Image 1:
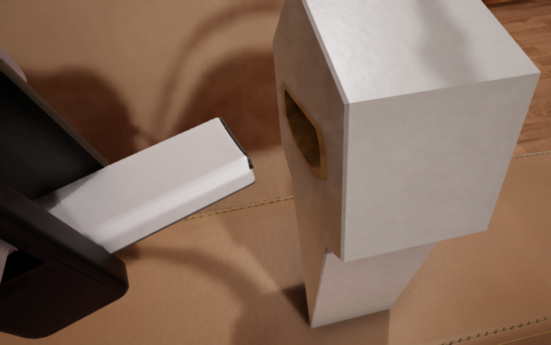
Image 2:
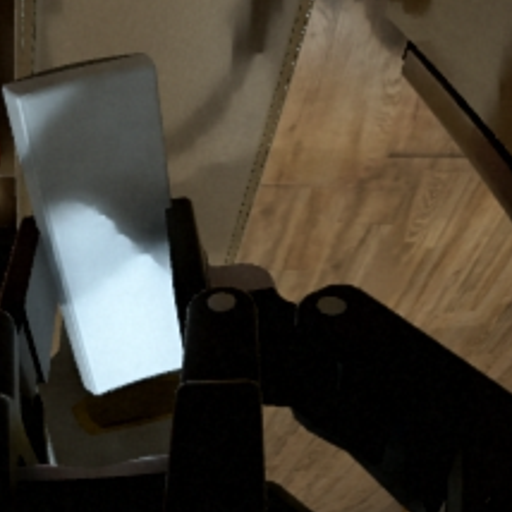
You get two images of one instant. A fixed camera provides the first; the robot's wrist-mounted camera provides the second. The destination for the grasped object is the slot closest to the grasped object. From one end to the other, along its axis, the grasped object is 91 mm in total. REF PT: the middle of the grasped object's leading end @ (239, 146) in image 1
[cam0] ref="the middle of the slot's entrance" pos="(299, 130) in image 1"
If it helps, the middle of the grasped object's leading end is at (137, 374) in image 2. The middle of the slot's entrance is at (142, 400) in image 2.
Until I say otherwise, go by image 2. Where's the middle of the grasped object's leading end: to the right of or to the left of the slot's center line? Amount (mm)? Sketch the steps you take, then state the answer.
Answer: Leading end at (137, 374), slot at (142, 400)
Gap along the axis ≈ 17.1 mm
Pushed straight in, it lands at (131, 402)
Its miss has a component of 9.4 px to the left
Scale that way ≈ 3.21 px/mm
Offset = 9.4 / 3.21 = 2.9 mm
Final answer: left, 2.9 mm
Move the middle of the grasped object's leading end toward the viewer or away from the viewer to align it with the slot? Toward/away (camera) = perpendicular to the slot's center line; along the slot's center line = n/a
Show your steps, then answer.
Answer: Image 2: leading end at (137, 374), slot at (142, 400)
Image 1: leading end at (239, 146), slot at (299, 130)
Let g be the gap along the axis, d the offset away from image 2's camera, and s the offset to the right in image 2
s ≈ -2.9 mm
In image 2 it looks 7.3 mm out along the axis: 0.5 g + 0.86 d + 0.01 s = 7.3
In image 1 it looks 16.0 mm out along the axis: 0.98 g + 0.17 d + 0.13 s = 16.0
Solving: g = 16.9 mm, d = -1.3 mm
Final answer: away
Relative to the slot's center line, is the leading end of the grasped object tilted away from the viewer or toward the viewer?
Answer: toward
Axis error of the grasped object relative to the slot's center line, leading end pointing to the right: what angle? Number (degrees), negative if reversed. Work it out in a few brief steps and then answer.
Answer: Leading end at (137, 374)
50 mm back along its center line: (109, 234)
If it were straight, that would be at (162, 254)
The difference has a component of 57.0 px to the left
At about 4.36 px/mm, that's 57.0 / 4.36 = 13.1 mm
Its back end leans asin(13.1 / 50) = 15° that way, so its leading end points to the right
Final answer: 15
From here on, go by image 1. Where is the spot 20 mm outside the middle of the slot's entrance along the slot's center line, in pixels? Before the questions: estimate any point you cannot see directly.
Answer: (226, 142)
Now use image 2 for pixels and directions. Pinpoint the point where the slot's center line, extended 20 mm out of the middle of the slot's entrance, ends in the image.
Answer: (149, 366)
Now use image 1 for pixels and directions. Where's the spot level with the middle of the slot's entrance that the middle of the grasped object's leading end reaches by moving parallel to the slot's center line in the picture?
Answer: (303, 135)
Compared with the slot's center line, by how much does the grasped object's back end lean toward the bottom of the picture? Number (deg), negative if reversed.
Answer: 16
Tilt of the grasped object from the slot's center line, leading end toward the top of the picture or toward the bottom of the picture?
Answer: up
